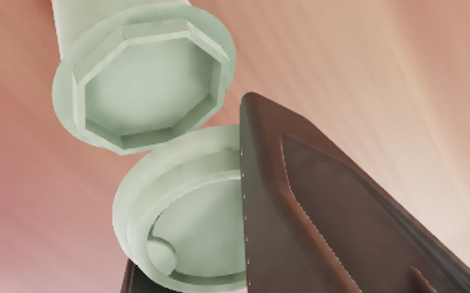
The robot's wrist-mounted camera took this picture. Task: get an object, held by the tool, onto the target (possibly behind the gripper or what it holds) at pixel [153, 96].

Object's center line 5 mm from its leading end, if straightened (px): (229, 225)

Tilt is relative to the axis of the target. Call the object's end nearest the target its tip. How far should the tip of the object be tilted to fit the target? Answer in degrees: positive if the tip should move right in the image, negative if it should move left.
-9°
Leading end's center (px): (219, 202)

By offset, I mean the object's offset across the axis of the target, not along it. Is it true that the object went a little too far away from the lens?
Yes

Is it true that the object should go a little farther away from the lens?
No
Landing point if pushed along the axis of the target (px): (179, 114)
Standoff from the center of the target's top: 22.1 mm

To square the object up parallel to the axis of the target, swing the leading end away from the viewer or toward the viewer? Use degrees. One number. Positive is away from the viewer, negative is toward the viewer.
-4

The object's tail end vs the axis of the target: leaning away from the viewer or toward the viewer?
Toward
